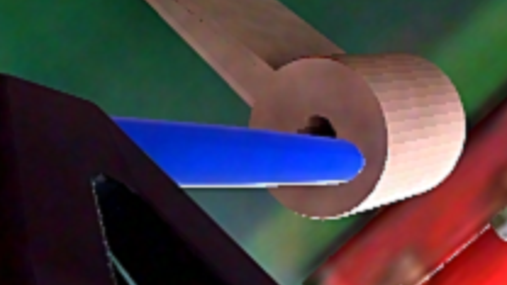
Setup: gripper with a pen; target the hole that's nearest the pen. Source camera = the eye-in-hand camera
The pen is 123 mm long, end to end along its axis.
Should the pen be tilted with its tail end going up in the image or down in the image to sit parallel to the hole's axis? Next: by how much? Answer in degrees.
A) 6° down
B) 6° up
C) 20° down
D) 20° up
A
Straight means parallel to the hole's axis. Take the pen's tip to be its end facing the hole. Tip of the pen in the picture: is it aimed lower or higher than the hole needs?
lower
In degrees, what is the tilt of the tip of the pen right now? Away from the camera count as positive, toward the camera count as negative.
+3°
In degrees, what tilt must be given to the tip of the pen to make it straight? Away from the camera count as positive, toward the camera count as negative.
-3°
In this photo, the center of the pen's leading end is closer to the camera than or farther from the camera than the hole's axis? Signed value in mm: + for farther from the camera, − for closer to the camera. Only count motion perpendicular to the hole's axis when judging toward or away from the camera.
-8
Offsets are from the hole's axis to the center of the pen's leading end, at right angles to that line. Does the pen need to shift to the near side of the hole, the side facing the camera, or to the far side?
far
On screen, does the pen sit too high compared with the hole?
No
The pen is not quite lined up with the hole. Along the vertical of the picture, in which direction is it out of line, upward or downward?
Downward
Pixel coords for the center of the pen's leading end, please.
(355, 161)
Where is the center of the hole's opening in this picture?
(315, 137)
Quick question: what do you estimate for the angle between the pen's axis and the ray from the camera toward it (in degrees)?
26
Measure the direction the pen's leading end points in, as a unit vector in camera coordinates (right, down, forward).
[0.49, 0.15, 0.86]
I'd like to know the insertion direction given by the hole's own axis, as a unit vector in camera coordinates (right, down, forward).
[0.51, 0.03, 0.86]
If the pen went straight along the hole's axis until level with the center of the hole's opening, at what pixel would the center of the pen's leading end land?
(364, 159)
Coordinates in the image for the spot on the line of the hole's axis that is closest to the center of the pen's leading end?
(307, 139)
